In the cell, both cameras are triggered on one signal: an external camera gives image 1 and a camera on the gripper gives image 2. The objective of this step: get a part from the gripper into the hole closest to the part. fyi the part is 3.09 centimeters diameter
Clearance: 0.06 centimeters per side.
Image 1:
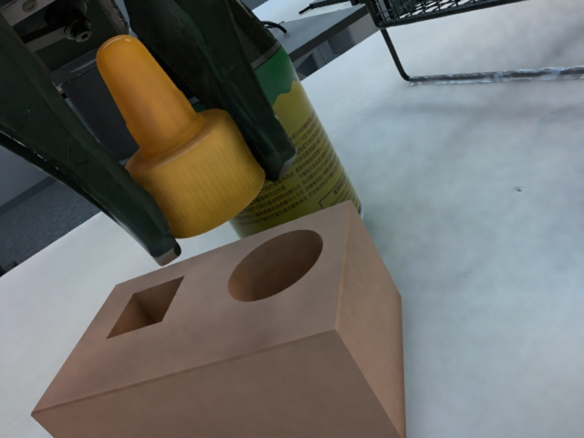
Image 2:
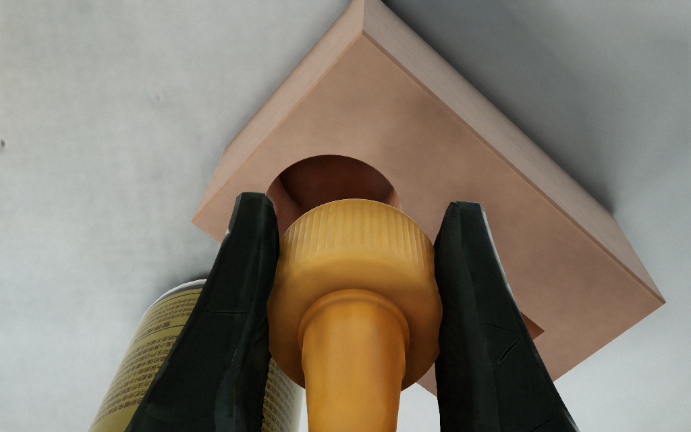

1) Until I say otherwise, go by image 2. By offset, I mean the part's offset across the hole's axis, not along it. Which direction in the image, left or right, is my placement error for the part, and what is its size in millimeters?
Right, 5.6 mm
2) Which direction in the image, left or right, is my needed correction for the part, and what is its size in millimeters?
Left, 5.6 mm
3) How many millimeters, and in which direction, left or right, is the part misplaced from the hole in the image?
5.6 mm, right
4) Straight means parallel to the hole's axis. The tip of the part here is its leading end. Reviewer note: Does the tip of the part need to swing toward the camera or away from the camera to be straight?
The tip needs to swing 4° toward the camera.
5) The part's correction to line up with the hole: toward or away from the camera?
Away
